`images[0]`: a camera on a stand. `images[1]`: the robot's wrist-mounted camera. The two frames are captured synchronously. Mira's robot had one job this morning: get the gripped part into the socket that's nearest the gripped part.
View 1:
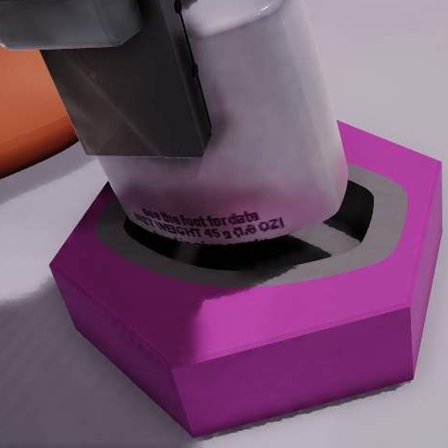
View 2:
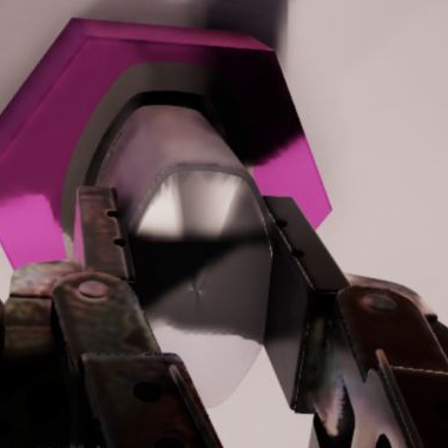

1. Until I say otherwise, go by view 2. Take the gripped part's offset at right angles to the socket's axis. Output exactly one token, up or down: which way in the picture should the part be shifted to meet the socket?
down

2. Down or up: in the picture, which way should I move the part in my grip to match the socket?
down

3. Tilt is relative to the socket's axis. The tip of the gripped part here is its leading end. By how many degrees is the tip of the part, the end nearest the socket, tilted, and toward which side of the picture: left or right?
7° to the right

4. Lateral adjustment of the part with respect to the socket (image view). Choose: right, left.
Right

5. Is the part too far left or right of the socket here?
left

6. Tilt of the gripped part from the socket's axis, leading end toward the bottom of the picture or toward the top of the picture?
Down

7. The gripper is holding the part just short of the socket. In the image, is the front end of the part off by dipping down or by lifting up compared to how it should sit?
down
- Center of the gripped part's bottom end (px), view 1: (233, 190)
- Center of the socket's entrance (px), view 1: (245, 211)
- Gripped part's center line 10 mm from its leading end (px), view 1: (218, 154)
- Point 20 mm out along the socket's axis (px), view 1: (228, 130)
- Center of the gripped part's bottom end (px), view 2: (158, 207)
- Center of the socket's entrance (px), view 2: (158, 200)
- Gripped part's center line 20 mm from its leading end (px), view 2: (172, 239)
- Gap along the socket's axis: 6.6 mm
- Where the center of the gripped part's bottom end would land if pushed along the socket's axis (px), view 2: (151, 196)
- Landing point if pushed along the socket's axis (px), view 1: (238, 215)
